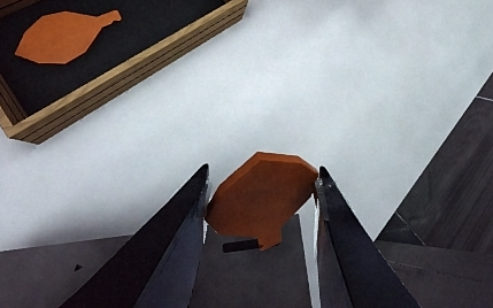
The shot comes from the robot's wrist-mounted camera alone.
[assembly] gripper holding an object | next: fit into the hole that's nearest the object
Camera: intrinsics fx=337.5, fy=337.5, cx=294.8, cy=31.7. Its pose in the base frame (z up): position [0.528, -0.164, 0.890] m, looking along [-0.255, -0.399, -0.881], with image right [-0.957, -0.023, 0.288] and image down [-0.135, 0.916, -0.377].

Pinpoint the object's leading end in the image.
[269, 242]
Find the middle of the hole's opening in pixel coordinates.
[251, 244]
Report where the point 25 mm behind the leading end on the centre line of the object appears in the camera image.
[265, 212]
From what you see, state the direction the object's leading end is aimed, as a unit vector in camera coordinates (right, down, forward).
[0.00, 0.77, 0.64]
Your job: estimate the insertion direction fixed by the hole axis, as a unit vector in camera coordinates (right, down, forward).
[0.01, 0.87, 0.49]
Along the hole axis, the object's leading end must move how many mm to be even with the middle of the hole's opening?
21 mm
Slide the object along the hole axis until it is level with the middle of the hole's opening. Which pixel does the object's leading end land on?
[272, 273]
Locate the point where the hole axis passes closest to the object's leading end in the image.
[247, 213]
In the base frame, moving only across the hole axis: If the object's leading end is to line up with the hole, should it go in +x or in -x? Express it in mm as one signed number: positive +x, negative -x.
7
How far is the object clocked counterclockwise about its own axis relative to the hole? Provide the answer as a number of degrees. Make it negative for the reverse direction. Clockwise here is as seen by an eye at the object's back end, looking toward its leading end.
15
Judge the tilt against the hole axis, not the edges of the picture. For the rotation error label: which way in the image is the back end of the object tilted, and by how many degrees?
Left, 2°
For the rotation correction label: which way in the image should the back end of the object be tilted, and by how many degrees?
Right, 2°
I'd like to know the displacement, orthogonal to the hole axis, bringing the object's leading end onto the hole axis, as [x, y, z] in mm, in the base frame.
[7.3, -8.3, -9.0]
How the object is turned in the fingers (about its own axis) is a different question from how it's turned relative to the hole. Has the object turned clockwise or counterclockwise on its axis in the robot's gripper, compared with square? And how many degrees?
Counterclockwise, 22°
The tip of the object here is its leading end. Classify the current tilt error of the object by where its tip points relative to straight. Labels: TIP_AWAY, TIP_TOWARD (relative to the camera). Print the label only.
TIP_AWAY
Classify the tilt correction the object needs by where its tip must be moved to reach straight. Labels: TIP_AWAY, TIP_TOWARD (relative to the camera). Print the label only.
TIP_TOWARD
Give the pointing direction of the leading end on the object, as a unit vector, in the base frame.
[-0.27, 0.45, -0.85]
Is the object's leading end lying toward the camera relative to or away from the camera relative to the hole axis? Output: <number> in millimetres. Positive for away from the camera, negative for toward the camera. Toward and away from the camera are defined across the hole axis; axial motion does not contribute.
-12
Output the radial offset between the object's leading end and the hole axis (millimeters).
14 mm
